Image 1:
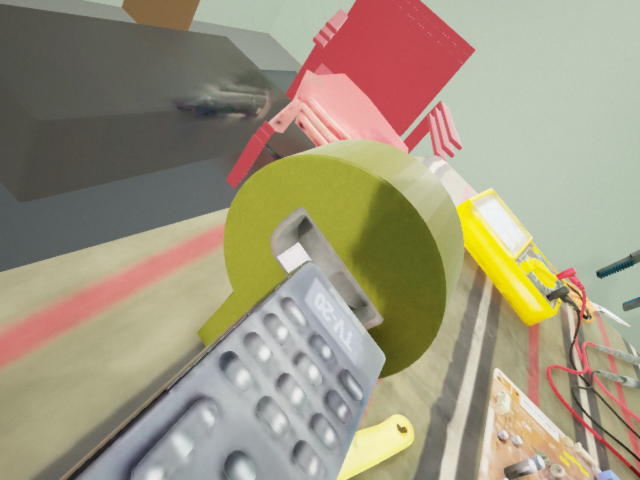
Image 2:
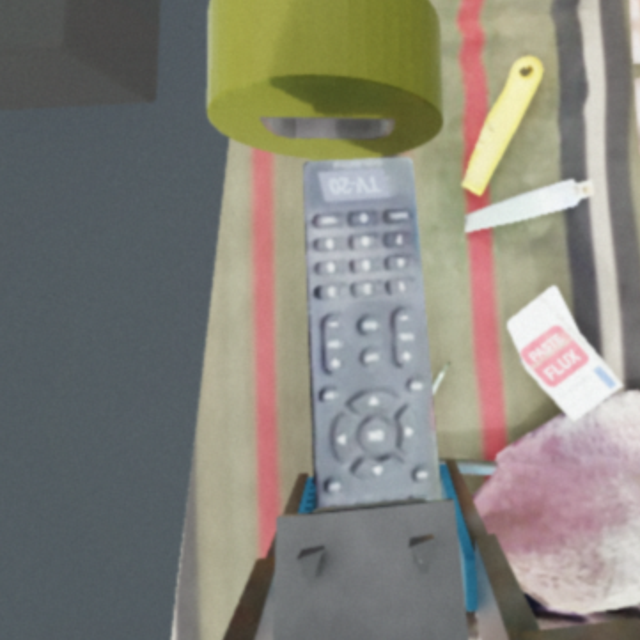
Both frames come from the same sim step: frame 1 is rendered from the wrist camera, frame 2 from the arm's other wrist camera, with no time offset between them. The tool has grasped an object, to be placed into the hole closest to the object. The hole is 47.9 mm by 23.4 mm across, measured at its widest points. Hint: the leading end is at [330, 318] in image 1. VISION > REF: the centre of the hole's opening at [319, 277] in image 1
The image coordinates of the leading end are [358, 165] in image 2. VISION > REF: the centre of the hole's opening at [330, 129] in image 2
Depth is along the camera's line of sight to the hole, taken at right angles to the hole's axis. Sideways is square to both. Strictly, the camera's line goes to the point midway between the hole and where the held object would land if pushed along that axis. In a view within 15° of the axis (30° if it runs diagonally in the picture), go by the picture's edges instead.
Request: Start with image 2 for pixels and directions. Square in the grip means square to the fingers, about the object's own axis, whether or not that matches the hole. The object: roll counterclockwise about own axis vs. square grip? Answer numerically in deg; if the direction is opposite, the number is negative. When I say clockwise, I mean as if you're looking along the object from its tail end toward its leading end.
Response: -1

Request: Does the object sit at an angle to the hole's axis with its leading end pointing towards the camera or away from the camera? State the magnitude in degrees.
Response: Away, 3 degrees

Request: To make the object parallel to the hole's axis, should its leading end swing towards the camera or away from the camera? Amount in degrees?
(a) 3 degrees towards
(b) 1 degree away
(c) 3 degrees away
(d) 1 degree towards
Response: a

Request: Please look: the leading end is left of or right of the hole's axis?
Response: Right

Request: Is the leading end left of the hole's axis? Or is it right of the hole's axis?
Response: Right

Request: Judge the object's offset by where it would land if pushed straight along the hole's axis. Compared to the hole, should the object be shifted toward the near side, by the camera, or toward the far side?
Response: Toward the far side, 7.3 mm.

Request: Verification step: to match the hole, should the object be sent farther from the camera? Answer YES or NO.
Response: YES

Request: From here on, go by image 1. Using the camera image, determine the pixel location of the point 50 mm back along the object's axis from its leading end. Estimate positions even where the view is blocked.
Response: [253, 428]

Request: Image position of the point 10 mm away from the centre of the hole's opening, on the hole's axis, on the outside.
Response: [307, 289]

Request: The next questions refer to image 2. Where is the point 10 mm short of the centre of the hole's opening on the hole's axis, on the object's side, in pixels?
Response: [330, 152]

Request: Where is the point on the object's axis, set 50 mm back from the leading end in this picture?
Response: [366, 287]

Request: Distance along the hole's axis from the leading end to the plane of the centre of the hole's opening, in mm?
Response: 17.6 mm

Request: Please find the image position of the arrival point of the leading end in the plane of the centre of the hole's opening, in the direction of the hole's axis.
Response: [357, 123]

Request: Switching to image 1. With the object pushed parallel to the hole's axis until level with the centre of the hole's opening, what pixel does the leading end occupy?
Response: [349, 295]

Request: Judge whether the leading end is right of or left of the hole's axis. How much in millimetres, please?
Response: Right, 12.9 mm
